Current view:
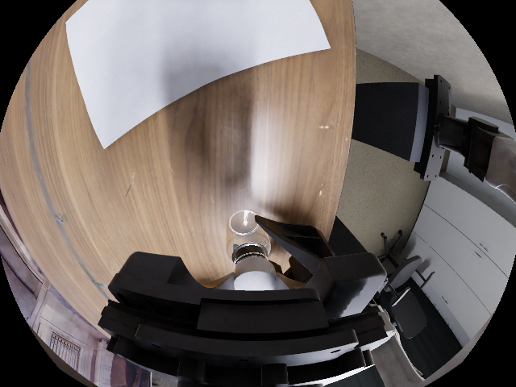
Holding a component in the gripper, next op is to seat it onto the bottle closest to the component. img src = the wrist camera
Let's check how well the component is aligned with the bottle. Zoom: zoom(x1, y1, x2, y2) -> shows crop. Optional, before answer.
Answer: zoom(220, 230, 320, 330)
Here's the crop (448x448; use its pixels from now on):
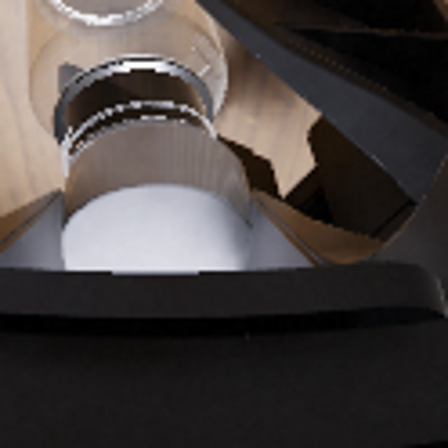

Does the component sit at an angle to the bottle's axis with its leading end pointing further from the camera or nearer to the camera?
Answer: Further

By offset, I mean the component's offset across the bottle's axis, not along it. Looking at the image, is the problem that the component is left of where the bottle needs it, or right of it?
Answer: It's right of it.

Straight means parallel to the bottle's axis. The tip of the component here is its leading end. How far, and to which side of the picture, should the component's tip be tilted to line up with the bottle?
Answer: 7° to the left

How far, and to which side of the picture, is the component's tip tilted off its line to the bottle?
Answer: 7° to the right

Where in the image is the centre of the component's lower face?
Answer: (160, 191)

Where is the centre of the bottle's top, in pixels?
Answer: (144, 176)

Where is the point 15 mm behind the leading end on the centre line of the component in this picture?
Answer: (161, 243)

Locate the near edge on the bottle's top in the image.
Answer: (134, 124)

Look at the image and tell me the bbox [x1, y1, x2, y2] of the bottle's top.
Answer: [66, 122, 221, 223]

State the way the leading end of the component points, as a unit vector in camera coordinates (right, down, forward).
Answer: [-0.02, -0.32, 0.95]

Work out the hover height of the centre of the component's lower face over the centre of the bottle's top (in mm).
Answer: 4 mm

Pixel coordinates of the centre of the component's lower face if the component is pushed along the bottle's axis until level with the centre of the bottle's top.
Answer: (157, 175)

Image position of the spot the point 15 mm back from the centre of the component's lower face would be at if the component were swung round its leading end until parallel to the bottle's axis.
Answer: (172, 249)
